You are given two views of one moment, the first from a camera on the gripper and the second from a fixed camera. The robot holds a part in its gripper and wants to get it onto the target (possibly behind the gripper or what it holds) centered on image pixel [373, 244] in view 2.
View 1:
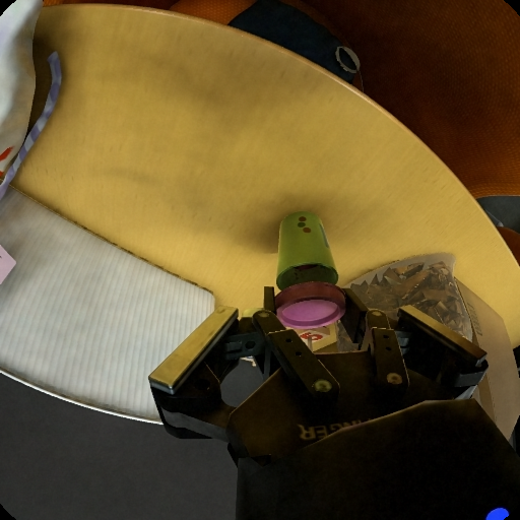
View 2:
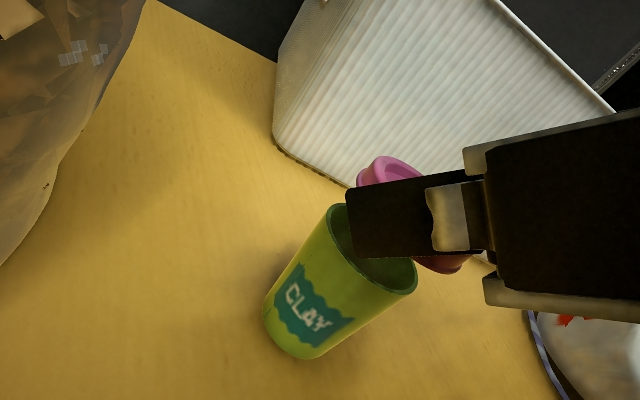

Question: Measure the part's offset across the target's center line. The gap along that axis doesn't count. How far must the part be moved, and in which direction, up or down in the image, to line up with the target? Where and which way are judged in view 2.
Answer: 2 mm up

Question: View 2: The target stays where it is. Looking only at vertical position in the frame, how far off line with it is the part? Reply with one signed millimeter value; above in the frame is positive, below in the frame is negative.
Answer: -2 mm

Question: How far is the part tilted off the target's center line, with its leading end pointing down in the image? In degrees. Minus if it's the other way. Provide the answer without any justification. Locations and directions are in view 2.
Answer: -1

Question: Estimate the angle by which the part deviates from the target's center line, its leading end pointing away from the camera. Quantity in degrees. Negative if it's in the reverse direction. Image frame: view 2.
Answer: 1

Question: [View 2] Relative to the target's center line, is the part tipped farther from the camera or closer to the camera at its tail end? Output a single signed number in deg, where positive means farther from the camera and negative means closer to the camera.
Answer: -1
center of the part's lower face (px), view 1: (309, 302)
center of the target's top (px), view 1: (307, 281)
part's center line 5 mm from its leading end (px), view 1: (309, 308)
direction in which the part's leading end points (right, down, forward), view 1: [0.01, -0.77, 0.63]
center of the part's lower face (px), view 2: (408, 218)
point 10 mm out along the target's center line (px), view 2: (390, 227)
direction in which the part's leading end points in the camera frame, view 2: [-0.57, 0.67, 0.47]
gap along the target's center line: 18 mm
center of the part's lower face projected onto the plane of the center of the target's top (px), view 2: (377, 248)
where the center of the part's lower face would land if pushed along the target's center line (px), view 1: (307, 280)
